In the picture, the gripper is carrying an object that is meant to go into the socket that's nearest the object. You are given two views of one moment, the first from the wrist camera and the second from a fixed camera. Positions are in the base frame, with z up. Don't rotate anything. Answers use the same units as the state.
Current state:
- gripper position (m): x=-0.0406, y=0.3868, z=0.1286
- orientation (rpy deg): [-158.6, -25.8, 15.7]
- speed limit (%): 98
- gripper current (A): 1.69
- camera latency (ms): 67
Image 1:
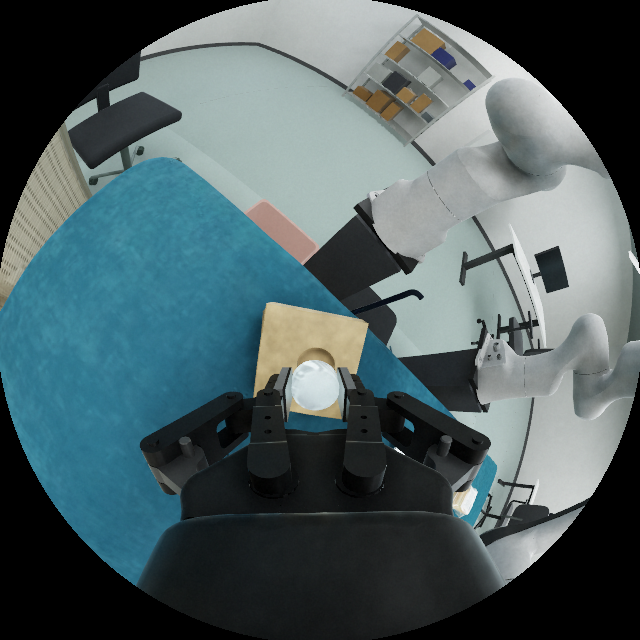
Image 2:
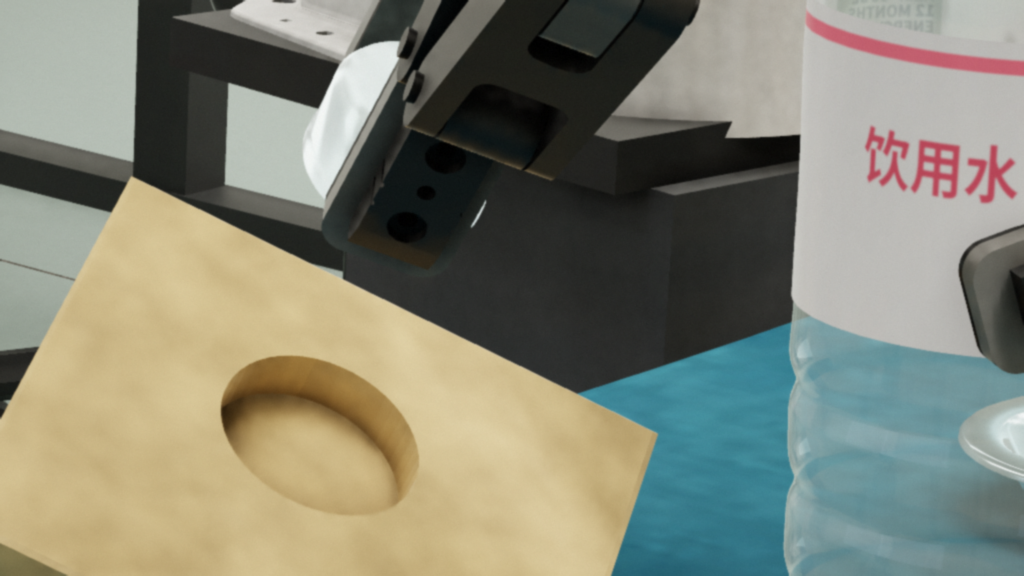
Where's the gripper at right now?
x=-0.0406, y=0.3868, z=0.1286
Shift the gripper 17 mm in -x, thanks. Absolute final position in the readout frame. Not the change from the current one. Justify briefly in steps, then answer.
Now at x=-0.0406, y=0.3868, z=0.1286
Move by x=-0.0170, y=0.0000, z=0.0000
x: -0.0406 - 0.0170 = -0.0576
y: 0.3868 + 0.0000 = 0.3868
z: 0.1286 + 0.0000 = 0.1286
Answer: x=-0.0576, y=0.3868, z=0.1286
